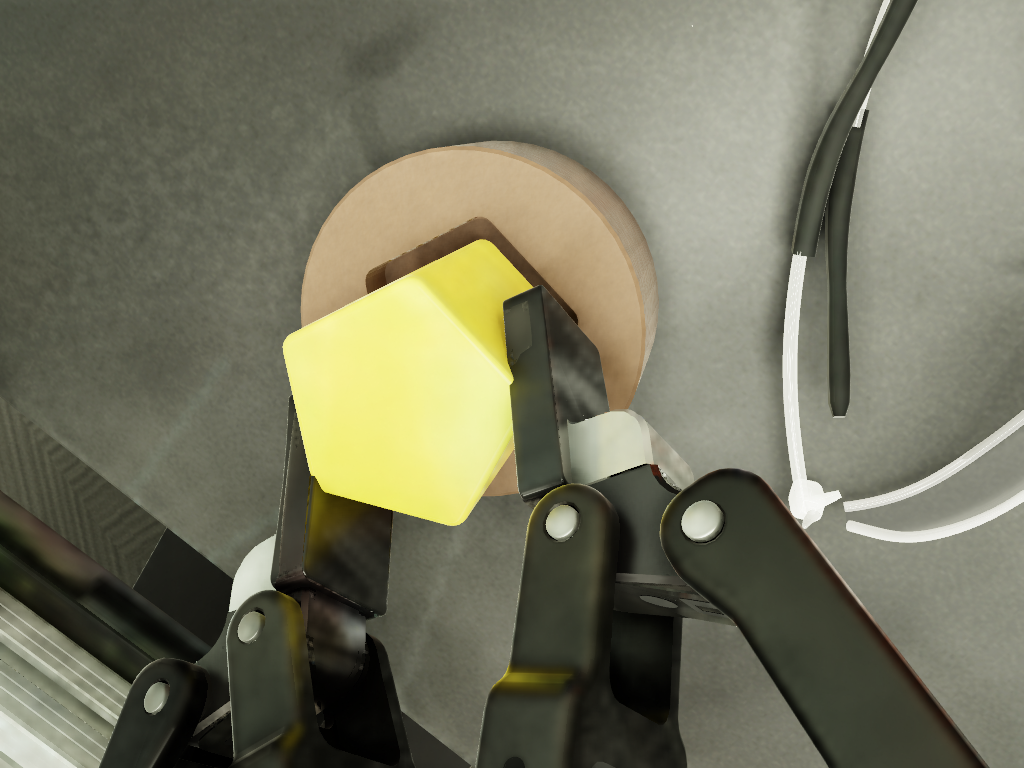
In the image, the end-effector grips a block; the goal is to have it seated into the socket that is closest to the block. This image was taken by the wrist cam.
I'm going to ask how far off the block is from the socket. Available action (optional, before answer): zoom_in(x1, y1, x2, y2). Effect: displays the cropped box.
zoom_in(250, 70, 700, 520)
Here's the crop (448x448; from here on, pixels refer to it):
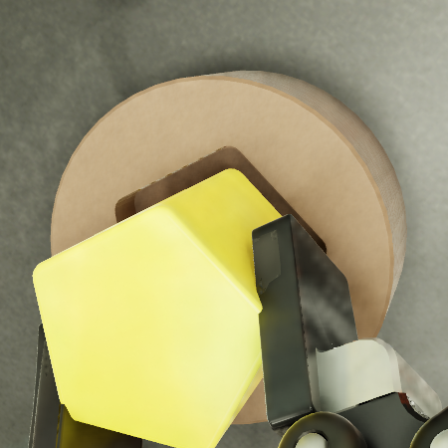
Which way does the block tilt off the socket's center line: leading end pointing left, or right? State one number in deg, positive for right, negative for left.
1
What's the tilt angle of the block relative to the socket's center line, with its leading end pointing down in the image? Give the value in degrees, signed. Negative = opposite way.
-1
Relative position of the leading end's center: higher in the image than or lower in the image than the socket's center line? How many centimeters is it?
lower, 0.04 cm
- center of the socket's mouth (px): [214, 260]
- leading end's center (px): [219, 274]
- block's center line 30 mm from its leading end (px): [167, 319]
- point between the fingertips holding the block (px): [192, 294]
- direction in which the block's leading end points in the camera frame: [0.25, -0.29, 0.92]
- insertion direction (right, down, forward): [0.24, -0.28, 0.93]
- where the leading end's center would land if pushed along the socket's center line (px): [231, 263]
